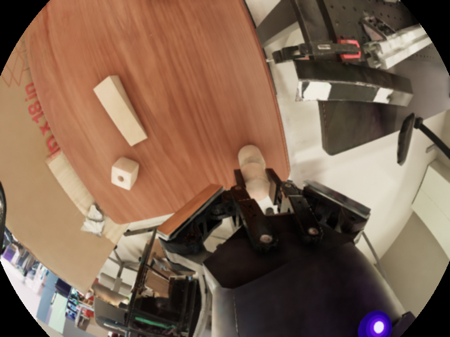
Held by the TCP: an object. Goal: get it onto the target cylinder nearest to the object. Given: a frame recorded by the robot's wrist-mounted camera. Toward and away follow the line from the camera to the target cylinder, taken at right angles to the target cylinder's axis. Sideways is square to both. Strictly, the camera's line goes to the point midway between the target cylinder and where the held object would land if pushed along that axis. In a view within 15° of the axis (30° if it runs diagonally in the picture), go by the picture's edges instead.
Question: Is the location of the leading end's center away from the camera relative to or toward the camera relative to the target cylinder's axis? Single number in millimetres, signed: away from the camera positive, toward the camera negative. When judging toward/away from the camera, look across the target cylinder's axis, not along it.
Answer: 1.7
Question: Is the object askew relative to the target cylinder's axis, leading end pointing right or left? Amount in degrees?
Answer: 1° left
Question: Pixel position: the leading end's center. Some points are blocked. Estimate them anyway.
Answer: (251, 174)
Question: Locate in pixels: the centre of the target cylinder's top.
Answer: (253, 167)
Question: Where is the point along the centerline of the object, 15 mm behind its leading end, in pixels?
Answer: (254, 182)
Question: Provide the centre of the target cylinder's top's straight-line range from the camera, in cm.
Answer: 18.8 cm
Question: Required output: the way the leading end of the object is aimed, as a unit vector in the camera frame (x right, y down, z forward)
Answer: [-0.04, -0.48, 0.87]
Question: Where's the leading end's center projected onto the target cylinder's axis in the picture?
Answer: (254, 171)
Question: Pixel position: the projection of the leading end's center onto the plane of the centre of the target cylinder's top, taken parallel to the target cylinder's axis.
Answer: (250, 169)
